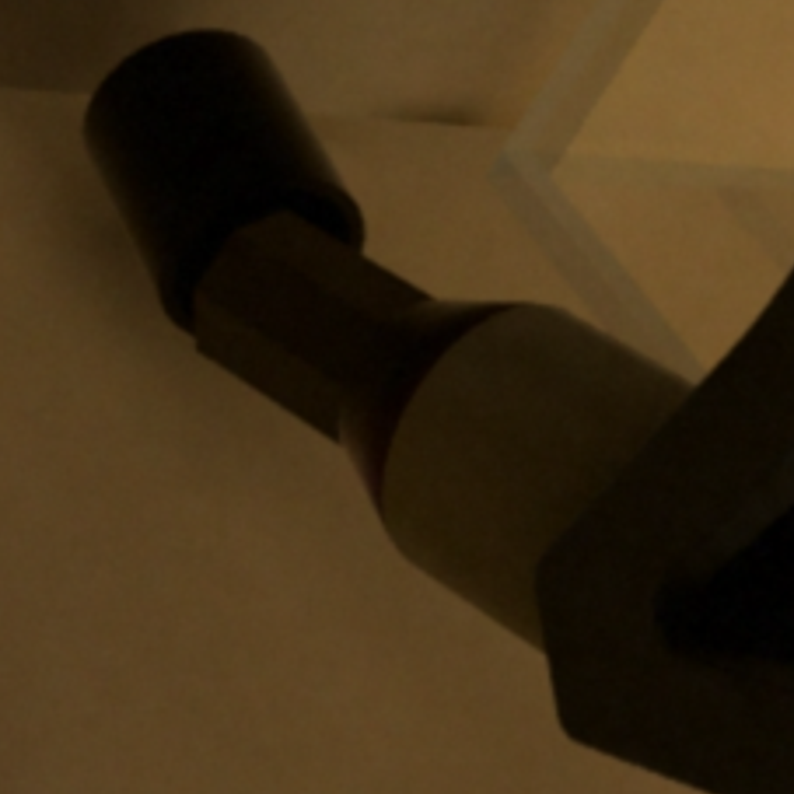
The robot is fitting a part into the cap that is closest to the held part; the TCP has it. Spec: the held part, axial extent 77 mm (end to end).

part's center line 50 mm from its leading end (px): (643, 533)
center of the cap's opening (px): (263, 261)
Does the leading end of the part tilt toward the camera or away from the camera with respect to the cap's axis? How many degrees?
away, 4°
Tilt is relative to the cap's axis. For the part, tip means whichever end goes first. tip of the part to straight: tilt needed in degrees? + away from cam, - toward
-4°
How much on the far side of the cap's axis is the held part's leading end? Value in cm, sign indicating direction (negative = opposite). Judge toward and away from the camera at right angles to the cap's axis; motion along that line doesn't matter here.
-0.46
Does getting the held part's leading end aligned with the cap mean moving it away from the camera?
yes
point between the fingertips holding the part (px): (662, 635)
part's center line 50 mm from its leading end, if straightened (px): (476, 696)
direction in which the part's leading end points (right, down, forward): [-0.70, -0.38, 0.61]
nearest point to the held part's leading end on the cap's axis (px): (291, 313)
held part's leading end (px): (260, 292)
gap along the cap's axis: 0.75 cm
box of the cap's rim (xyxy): [174, 188, 349, 331]
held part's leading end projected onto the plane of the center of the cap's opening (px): (232, 240)
